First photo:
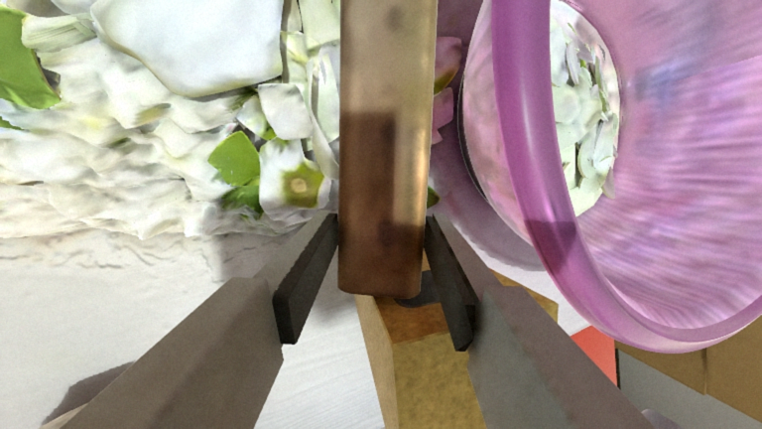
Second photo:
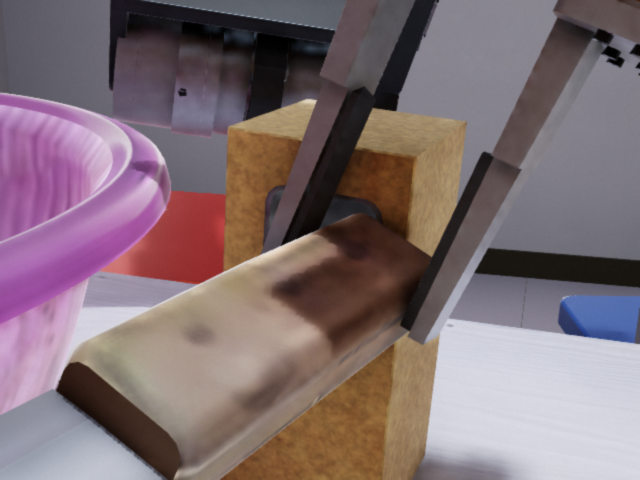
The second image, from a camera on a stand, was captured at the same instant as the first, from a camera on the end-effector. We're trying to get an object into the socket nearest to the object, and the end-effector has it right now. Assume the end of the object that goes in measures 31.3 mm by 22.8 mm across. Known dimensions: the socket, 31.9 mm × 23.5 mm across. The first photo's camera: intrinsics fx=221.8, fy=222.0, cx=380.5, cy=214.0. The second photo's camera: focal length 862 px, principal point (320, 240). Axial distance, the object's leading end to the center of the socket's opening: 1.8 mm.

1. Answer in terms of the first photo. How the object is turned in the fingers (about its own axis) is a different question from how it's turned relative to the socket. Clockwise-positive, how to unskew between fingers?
-6.7°

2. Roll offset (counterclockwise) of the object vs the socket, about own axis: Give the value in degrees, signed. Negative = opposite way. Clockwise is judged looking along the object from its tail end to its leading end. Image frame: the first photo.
-21.6

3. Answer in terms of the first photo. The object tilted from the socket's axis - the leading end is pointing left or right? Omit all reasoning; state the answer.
left

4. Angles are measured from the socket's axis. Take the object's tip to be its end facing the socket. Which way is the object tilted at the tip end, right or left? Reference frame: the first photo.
Left

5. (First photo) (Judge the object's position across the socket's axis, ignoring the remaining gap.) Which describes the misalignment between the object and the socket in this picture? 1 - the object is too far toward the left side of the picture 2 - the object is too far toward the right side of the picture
1

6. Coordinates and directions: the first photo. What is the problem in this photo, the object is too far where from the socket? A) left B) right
A

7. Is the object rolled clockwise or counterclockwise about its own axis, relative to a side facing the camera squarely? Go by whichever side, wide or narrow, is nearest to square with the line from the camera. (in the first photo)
clockwise

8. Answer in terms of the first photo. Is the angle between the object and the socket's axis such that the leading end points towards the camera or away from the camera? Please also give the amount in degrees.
towards, 0.1 degrees

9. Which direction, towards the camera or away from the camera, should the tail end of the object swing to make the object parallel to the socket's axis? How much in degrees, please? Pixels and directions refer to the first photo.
towards, 0.1 degrees
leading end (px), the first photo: (380, 283)
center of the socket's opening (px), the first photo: (431, 284)
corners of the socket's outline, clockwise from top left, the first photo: (386, 279), (451, 266), (486, 289), (404, 308)
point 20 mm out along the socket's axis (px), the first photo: (429, 235)
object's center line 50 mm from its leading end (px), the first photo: (384, 155)
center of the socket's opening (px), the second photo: (320, 236)
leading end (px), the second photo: (385, 269)
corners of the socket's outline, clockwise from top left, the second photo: (271, 186), (379, 205), (371, 287), (266, 264)
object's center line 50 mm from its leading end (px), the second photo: (292, 327)
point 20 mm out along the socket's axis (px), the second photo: (291, 257)
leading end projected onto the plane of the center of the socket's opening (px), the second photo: (387, 267)
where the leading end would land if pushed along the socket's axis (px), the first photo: (380, 287)

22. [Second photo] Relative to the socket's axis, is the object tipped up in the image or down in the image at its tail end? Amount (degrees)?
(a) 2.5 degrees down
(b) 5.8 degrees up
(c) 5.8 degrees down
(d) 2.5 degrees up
d

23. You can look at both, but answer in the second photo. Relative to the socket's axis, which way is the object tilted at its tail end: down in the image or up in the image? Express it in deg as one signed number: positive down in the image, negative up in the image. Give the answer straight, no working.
-2.5
